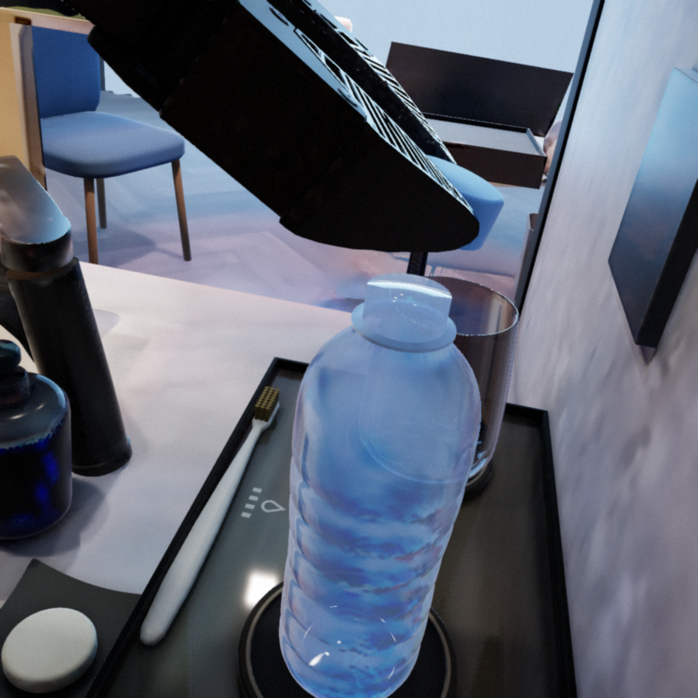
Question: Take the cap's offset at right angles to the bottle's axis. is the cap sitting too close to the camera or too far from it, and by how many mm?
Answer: too close to the camera, 2.4 mm
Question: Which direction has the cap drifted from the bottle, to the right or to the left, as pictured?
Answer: It has drifted to the right.
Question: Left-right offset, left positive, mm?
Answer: -3.1 mm
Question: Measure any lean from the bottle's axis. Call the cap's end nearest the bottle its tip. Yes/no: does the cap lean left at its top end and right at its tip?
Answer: no
